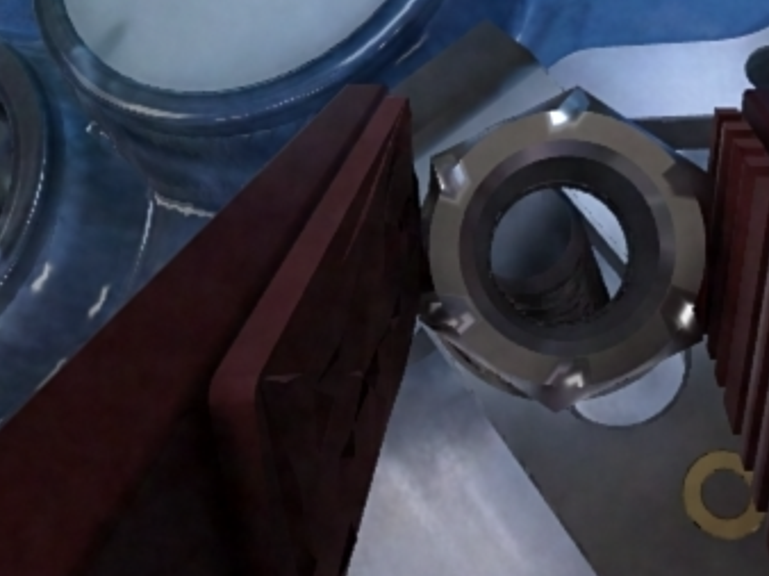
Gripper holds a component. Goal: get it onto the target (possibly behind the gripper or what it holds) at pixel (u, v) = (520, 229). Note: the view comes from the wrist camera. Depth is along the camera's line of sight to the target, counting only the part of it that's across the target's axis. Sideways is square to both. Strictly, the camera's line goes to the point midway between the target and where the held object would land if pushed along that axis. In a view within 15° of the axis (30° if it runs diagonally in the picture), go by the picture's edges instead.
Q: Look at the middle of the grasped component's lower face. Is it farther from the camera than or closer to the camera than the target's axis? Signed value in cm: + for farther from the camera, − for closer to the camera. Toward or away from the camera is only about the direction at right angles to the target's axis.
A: -0.74

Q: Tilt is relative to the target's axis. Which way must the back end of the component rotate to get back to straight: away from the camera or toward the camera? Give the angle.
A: Away from the camera, 19°

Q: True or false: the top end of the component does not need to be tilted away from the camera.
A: False
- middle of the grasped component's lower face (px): (558, 255)
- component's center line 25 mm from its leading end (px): (567, 247)
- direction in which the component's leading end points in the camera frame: [0.00, 0.03, 1.00]
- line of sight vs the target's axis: 23 deg
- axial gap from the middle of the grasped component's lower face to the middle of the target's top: 0.56 cm
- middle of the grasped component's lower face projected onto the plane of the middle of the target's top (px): (566, 269)
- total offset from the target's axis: 0.77 cm
